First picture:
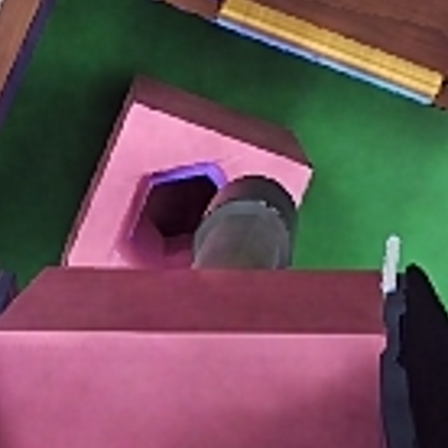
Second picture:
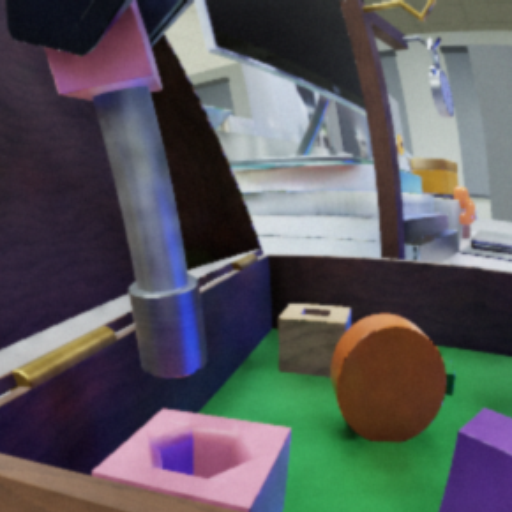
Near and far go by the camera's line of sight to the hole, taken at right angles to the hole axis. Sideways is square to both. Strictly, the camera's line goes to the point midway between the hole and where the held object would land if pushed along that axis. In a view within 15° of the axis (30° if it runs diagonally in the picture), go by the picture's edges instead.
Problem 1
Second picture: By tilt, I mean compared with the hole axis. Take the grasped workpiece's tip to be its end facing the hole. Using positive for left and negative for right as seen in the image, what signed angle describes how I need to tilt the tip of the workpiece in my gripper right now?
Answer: 3°
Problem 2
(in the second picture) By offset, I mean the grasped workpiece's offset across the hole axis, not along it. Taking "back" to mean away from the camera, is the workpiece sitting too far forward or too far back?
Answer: too far back
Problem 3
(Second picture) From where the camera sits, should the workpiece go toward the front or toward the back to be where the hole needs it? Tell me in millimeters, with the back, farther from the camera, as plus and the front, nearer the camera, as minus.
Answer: -7.9 mm
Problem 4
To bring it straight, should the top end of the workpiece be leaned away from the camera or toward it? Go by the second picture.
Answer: Lean it 9 degrees away from the camera.
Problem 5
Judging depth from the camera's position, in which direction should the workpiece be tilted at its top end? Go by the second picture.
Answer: Away from the camera's position
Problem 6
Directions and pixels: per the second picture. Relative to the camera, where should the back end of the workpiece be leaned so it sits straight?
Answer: Away from the camera
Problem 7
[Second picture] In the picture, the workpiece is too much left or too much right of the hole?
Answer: Too much left
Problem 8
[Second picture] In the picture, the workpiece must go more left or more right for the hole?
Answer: More right
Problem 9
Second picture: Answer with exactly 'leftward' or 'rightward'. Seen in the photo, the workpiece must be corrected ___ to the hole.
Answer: rightward
